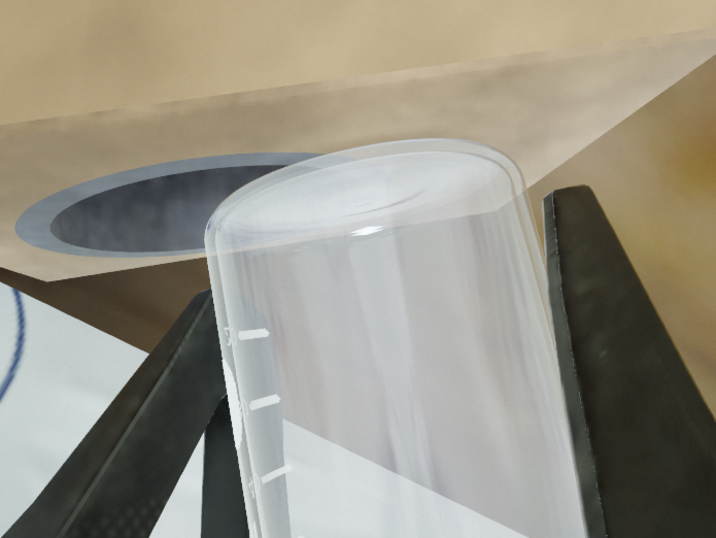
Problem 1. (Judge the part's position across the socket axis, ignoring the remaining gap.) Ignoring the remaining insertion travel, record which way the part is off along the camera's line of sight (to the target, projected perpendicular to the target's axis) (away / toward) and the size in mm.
Toward, 5.6 mm
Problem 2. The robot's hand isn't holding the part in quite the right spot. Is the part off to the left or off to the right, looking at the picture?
It's off to the right.
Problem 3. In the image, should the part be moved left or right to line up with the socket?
Left
